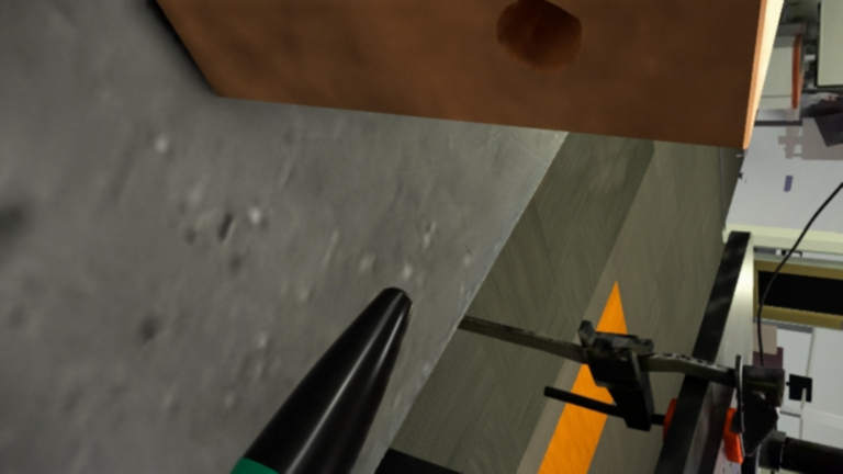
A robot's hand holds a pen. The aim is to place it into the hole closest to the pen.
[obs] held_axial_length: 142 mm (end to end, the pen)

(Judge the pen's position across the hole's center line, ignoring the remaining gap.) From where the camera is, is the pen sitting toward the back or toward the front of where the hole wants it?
back
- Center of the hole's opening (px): [540, 37]
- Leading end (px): [400, 295]
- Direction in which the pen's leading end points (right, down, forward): [0.45, -0.73, 0.52]
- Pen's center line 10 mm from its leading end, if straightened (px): [357, 376]
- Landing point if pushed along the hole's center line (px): [511, 87]
